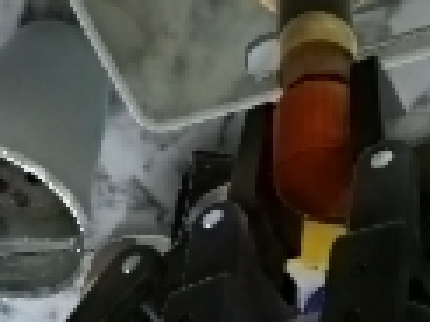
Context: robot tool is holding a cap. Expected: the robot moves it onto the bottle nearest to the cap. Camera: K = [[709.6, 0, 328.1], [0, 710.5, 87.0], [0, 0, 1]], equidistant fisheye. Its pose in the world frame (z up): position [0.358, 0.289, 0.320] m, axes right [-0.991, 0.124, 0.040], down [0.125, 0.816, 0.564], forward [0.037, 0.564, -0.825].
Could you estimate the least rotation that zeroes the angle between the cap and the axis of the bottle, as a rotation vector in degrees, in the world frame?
[2, -3, 0]
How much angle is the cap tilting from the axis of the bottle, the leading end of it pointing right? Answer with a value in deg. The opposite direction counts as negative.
3
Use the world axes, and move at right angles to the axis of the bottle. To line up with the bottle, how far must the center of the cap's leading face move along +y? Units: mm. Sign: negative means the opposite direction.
-2.9
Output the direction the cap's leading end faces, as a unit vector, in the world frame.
[-0.05, -0.03, -1.00]
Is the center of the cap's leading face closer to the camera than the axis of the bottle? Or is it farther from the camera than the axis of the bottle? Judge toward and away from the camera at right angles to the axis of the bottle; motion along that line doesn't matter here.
Farther
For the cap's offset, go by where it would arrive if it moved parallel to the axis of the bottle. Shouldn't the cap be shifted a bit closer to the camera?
Yes
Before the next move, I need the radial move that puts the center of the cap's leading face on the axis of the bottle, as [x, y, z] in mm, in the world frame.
[-0.1, -2.9, 0.0]
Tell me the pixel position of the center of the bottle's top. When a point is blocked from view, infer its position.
[320, 103]
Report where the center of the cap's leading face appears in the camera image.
[322, 117]
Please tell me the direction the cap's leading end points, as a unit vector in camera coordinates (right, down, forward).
[0.01, -0.59, 0.81]
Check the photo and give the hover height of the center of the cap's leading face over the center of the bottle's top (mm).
2.0
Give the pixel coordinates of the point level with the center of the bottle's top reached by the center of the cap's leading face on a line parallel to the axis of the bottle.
[321, 112]
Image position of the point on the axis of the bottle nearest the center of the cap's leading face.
[320, 107]
